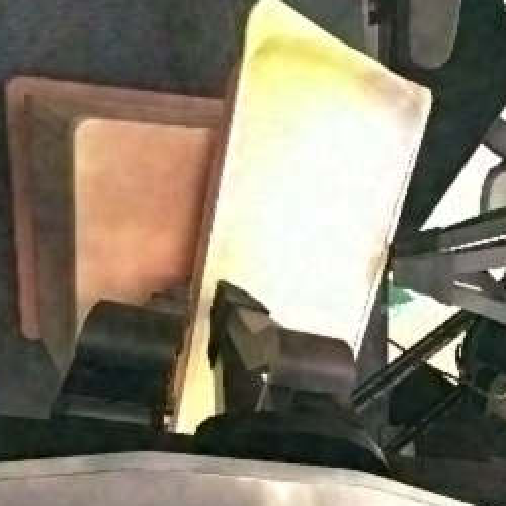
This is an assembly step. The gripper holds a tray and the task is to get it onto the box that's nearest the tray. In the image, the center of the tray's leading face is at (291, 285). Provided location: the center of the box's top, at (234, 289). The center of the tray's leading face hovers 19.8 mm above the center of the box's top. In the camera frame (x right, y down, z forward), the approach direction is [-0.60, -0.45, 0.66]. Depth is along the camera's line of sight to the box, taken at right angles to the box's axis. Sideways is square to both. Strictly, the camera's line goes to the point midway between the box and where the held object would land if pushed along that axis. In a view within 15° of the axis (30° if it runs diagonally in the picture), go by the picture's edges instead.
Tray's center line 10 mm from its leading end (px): (307, 292)
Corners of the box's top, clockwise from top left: (73, 115), (374, 142), (315, 376), (77, 453)
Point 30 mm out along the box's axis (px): (269, 318)
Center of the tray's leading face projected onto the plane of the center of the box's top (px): (267, 268)

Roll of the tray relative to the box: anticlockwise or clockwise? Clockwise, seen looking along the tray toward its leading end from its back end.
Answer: Clockwise

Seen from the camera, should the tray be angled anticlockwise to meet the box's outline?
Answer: Yes

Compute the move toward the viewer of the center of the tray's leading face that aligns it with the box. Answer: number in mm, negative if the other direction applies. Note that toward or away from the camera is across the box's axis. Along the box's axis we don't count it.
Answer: 9.8

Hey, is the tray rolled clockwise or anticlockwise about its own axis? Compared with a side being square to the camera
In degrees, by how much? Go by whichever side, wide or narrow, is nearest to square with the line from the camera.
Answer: 18 deg anticlockwise

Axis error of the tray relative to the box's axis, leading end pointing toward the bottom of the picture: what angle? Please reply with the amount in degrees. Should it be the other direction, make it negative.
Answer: 10

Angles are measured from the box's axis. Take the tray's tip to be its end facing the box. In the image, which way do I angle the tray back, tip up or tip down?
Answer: Tip up

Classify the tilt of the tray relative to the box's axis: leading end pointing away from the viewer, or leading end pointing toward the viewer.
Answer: Toward

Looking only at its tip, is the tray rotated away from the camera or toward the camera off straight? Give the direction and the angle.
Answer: Toward the camera, 8°
